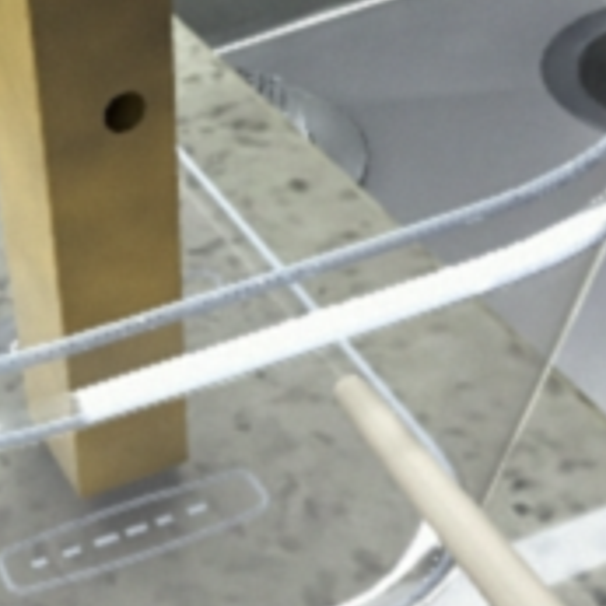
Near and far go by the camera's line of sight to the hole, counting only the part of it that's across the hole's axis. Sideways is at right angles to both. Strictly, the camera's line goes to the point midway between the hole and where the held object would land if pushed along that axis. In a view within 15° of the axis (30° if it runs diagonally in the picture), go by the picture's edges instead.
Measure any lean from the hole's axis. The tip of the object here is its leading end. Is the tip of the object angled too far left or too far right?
Too far right
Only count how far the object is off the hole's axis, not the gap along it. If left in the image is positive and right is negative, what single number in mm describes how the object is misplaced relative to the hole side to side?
+2.3 mm
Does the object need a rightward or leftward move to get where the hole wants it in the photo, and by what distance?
Rightward, 2.3 mm
